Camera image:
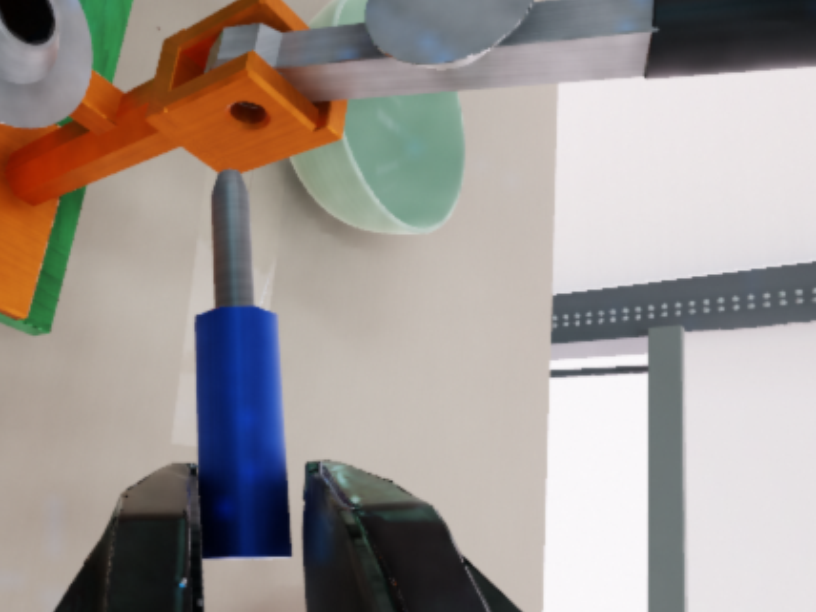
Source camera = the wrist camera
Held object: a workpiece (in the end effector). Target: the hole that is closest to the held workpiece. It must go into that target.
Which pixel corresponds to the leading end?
(229, 173)

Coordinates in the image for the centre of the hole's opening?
(247, 115)

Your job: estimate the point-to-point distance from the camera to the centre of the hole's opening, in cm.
13.6 cm

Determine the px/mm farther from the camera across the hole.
3.3

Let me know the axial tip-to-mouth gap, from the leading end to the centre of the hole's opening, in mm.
16.5 mm

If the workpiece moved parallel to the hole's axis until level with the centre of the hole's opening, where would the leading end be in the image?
(246, 86)

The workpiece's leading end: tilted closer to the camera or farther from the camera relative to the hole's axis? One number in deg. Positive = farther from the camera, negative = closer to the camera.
1

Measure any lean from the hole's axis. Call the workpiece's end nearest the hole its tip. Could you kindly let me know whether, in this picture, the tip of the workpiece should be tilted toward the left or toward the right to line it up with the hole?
The tip should be tilted toward the right.

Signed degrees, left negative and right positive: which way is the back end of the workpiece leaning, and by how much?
+12°

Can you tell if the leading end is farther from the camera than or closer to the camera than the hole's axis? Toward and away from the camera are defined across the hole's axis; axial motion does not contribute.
closer

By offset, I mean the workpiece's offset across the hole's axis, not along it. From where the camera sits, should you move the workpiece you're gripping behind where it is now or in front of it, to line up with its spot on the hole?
Behind
